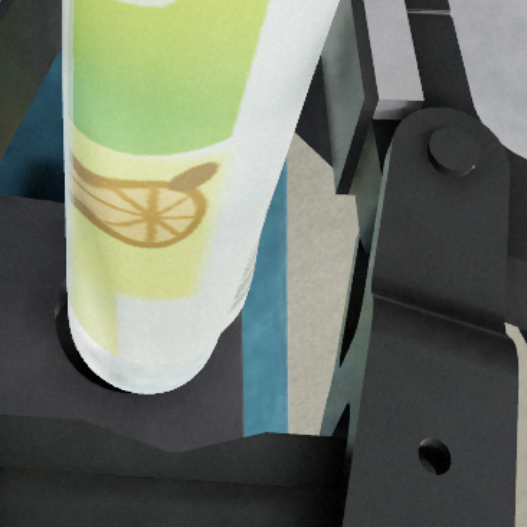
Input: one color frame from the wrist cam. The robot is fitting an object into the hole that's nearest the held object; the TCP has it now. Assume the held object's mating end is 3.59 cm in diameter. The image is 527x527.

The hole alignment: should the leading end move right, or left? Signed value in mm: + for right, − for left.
-3.9
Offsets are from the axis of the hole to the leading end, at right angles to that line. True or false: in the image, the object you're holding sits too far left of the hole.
False
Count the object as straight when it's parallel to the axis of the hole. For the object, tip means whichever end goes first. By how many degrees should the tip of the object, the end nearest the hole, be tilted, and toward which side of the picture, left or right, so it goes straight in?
4° to the left
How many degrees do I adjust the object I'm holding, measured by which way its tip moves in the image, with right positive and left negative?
-4°
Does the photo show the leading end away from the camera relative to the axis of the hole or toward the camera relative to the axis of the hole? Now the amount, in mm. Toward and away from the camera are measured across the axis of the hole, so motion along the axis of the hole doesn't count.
6.5 mm toward
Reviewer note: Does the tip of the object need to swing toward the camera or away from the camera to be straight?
The tip needs to swing 3° toward the camera.
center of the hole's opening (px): [126, 315]
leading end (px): [144, 313]
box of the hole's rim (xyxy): [55, 247, 196, 392]
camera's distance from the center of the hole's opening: 24.2 cm
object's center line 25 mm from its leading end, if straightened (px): [161, 265]
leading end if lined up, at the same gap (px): [137, 282]
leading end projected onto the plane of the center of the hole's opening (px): [133, 346]
